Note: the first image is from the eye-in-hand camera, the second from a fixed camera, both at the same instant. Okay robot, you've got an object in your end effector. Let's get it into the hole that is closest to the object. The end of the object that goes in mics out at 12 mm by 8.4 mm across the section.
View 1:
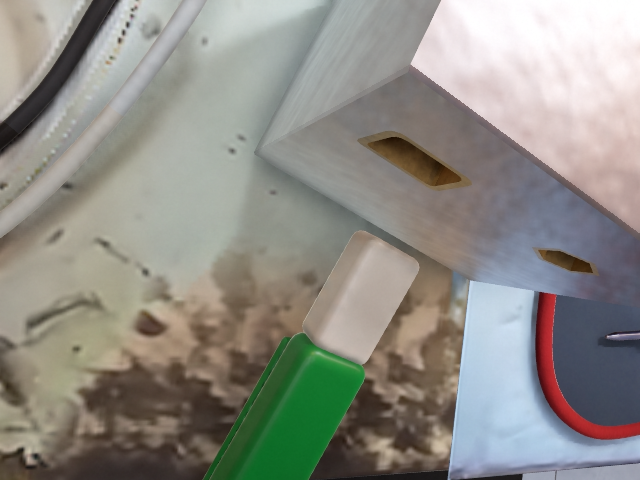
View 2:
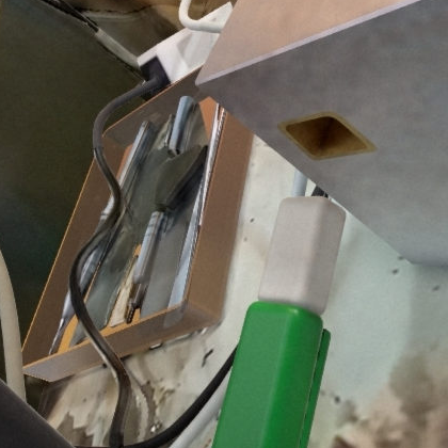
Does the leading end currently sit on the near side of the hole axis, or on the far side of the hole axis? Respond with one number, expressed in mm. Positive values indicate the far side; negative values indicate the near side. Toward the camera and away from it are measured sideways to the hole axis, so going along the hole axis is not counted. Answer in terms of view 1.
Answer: 2.3
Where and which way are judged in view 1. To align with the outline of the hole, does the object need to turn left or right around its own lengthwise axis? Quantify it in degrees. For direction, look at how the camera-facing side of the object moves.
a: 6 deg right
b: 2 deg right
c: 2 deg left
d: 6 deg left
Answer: d
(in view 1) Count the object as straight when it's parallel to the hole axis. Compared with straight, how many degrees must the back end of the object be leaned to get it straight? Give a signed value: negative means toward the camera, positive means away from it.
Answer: -10°
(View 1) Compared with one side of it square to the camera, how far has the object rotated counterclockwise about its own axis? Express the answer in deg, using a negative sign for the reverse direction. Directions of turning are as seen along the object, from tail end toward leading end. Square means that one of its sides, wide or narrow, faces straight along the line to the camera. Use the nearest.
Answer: -32
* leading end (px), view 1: x=390, y=244
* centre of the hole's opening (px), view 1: x=415, y=162
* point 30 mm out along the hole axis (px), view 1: x=324, y=355
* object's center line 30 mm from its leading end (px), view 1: x=288, y=423
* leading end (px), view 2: x=314, y=201
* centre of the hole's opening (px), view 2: x=323, y=137
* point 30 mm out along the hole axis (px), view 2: x=255, y=301
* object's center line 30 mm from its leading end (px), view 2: x=269, y=394
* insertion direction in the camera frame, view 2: [0.37, -0.86, 0.35]
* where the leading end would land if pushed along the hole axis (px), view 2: x=339, y=139
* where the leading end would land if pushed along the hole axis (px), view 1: x=423, y=172
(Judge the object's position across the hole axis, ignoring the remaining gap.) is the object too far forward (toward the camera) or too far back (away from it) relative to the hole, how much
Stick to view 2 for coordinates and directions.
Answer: too far forward, 1.3 mm
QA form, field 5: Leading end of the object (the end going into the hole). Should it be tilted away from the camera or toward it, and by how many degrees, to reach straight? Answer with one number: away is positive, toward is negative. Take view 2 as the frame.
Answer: 6°
